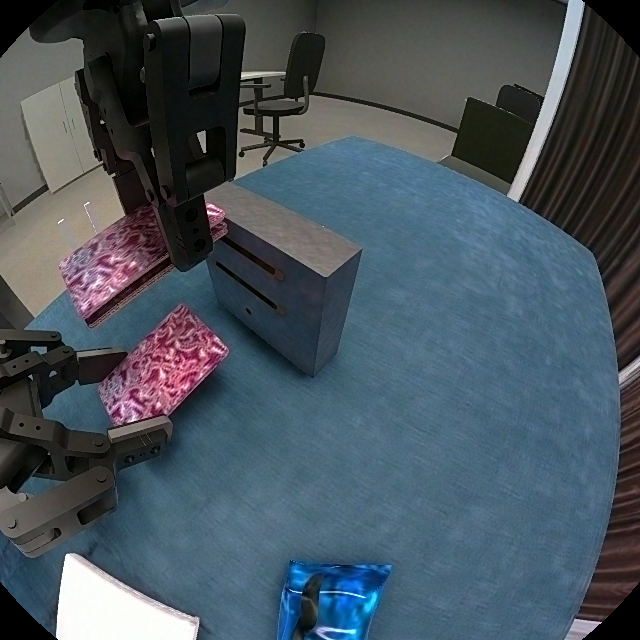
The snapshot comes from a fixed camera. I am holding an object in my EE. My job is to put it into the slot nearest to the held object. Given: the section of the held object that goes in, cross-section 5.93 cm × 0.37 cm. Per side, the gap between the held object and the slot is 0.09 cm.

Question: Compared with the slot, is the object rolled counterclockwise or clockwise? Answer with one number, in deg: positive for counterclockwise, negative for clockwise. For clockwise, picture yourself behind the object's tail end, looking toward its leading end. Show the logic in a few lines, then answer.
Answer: Across its leading end, its midline runs from (182, 301) to (230, 351)
Matched to the slot, that would run from (181, 299) to (232, 352)
So it's rolled about 5° counterclockwise
Answer: 5
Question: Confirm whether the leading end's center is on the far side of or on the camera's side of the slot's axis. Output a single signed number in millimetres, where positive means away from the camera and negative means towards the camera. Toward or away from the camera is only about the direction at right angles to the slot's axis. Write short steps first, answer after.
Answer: Leading end at (204, 323), slot at (243, 283)
Gap along the axis ≈ 34.2 mm
Pushed straight in, it lands at (244, 292)
Its miss has a component of 4.8 px away from the camera
Scale that way ≈ 0.59 px/mm
Offset = 4.8 / 0.59 = 8.1 mm
Answer: 8.1
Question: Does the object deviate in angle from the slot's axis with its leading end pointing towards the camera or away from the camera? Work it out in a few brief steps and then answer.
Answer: If it were straight, the object would be seen about 78° from end-on
It's seen about 87° from end-on
Its tail end leans 87 - 78 = 9° away from the camera, so its leading end points towards the camera
Answer: towards
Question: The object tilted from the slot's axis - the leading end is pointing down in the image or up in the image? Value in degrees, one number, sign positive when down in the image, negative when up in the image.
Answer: -4
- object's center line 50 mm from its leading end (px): (147, 379)
